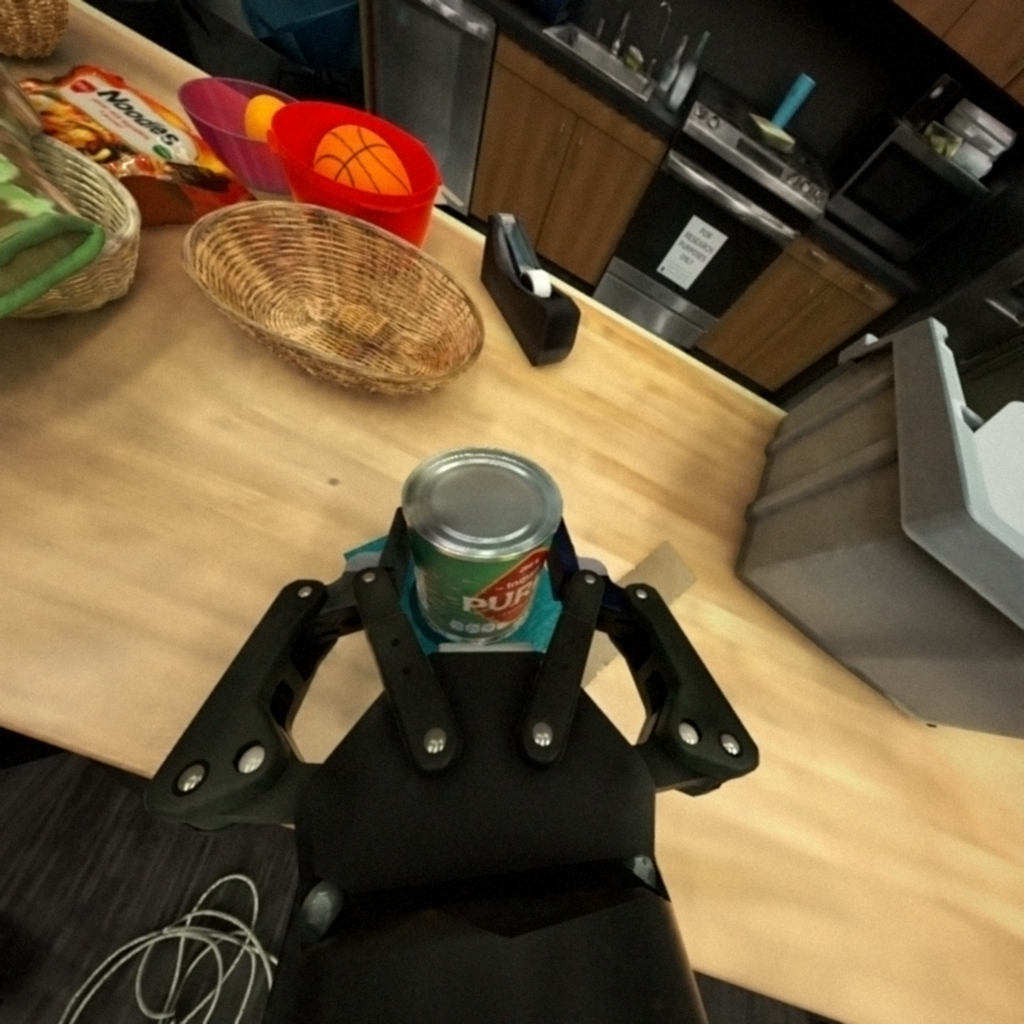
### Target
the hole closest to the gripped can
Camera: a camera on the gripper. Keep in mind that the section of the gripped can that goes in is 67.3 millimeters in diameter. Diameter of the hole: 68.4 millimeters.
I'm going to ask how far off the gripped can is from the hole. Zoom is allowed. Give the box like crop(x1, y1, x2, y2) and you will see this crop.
crop(300, 450, 580, 730)
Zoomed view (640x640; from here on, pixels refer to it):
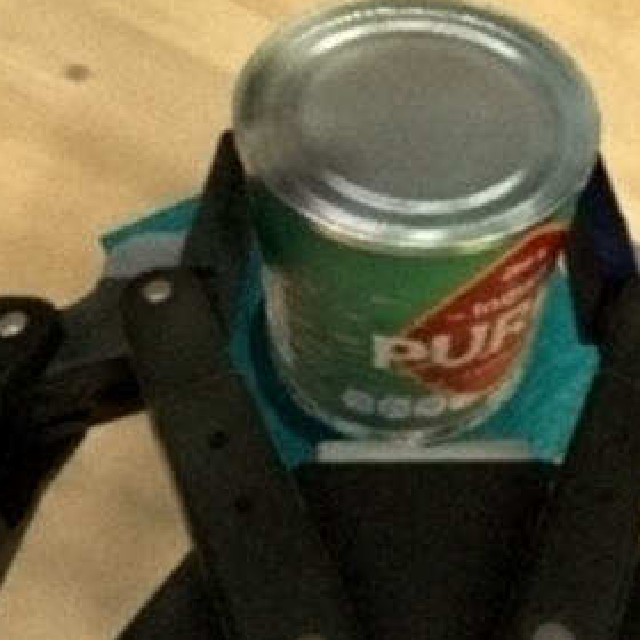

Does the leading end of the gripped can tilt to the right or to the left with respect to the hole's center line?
right

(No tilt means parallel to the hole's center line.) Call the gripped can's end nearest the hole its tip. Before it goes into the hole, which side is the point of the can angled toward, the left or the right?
It's angled toward the right.

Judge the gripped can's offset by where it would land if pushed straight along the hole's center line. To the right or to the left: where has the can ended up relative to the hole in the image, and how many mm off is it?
To the right, 3.6 mm

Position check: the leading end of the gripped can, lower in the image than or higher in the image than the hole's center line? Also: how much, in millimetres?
higher, 0.3 mm

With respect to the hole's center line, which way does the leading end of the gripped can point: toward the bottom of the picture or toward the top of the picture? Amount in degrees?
down, 20°
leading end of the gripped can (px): (404, 315)
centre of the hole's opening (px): (380, 325)
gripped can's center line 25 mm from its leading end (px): (409, 258)
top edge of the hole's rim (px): (387, 206)
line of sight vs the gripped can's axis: 31°
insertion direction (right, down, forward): [-0.29, 0.39, 0.87]

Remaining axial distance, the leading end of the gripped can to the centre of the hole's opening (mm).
Hard to tell when looking along the axis: about 11 to 33 mm. A side view would settle it.
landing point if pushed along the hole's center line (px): (393, 325)
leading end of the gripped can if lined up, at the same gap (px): (390, 315)
